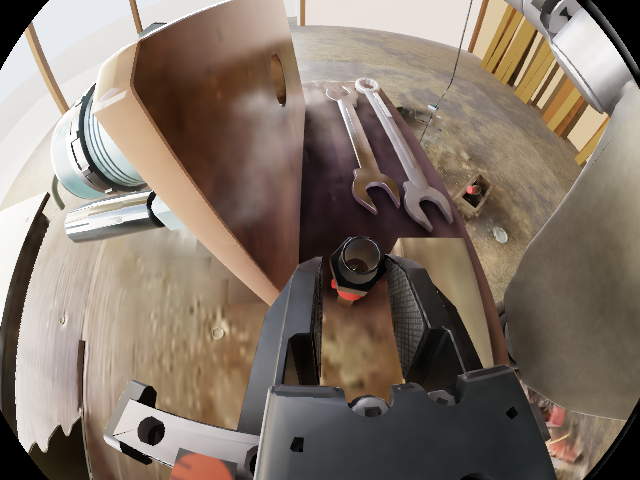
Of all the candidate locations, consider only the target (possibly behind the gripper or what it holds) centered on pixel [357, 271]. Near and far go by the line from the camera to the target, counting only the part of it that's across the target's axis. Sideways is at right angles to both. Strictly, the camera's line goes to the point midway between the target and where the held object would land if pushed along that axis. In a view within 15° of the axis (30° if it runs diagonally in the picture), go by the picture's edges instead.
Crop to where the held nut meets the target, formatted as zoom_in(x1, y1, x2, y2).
zoom_in(310, 200, 410, 300)
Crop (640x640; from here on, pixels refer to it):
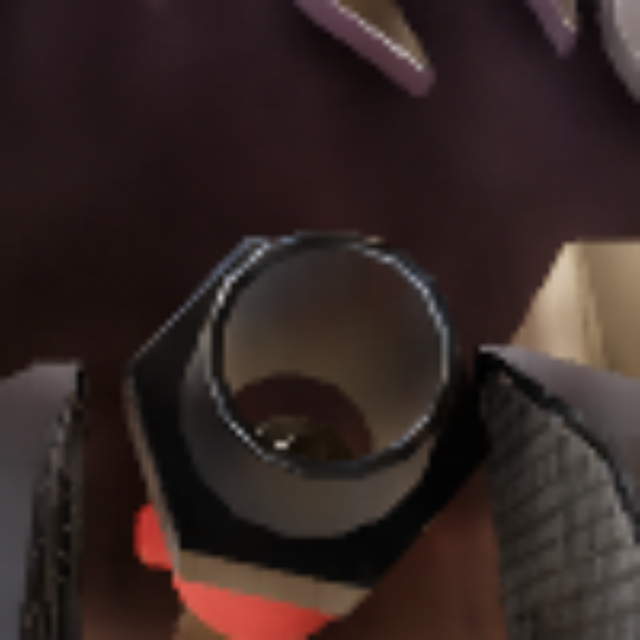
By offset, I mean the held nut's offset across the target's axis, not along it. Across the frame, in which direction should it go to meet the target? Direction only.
right
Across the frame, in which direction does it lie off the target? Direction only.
left
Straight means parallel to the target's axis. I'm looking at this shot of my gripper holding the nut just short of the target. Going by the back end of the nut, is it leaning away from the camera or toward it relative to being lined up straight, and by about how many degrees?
Toward the camera, 13°
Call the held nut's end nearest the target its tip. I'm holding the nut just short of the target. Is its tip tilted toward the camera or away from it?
Away from the camera.
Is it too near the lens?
Yes
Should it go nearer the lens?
No
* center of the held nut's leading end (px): (290, 457)
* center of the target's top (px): (303, 458)
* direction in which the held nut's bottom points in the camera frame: [0.05, 0.32, 0.95]
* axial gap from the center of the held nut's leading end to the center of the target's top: 10.3 mm
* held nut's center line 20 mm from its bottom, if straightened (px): (340, 331)
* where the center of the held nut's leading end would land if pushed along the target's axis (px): (269, 508)
